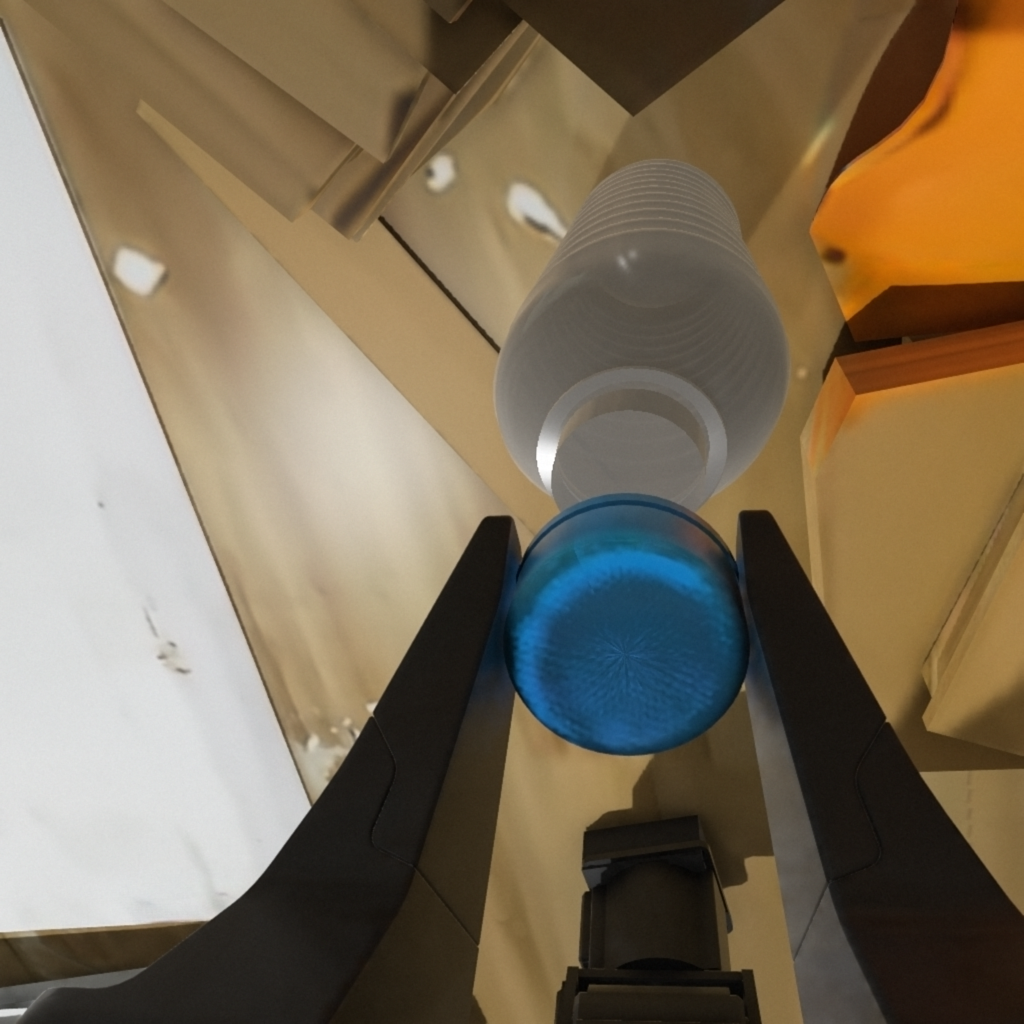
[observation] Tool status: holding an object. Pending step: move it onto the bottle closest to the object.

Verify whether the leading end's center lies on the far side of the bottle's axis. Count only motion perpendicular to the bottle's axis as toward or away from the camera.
Yes
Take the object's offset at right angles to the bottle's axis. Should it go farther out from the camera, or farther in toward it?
Farther in toward the camera, 1.9 mm.
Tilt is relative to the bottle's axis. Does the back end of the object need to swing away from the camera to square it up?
Yes
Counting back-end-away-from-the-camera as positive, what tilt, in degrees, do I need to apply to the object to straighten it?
9 degrees
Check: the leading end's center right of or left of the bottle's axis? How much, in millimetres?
0.2 mm right
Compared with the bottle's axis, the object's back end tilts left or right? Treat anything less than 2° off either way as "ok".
ok
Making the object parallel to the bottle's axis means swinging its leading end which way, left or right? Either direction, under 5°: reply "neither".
neither
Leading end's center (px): (627, 601)
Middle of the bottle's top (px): (627, 481)
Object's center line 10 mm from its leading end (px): (626, 632)
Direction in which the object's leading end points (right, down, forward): [0.12, -0.33, 0.94]
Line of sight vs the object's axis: 24°
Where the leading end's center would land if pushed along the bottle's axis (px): (628, 491)
